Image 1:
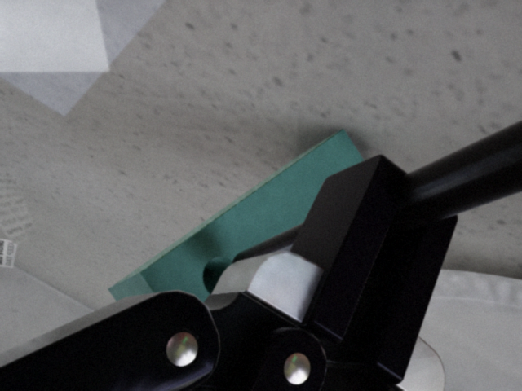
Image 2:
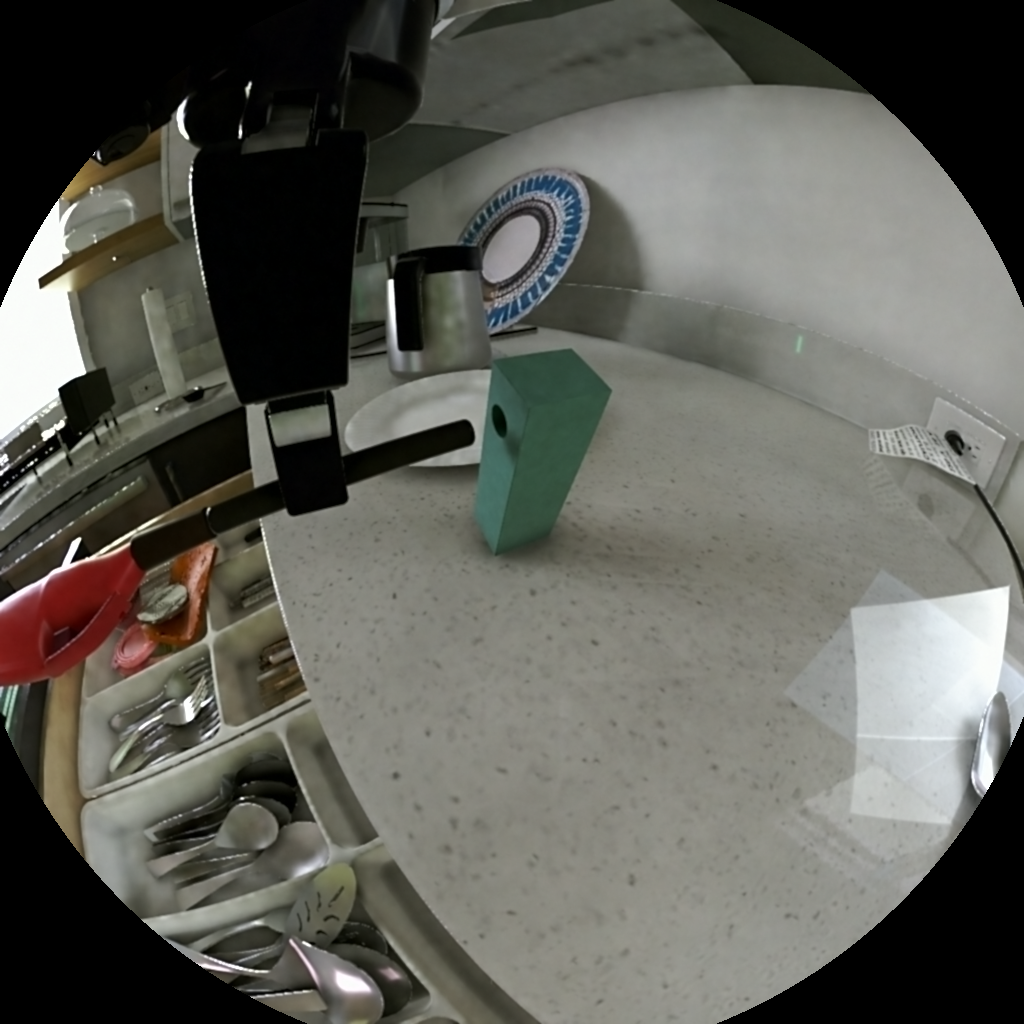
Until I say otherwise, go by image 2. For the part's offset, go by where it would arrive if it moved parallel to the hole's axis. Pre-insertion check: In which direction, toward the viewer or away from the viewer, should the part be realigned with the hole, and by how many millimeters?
Toward the viewer, 2.1 mm

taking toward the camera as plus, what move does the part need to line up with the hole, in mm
+2.1 mm

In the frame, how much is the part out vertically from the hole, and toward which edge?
1.0 mm, toward the bottom edge

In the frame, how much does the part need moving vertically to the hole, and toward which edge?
1.0 mm, toward the top edge

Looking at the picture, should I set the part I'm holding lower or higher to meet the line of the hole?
higher
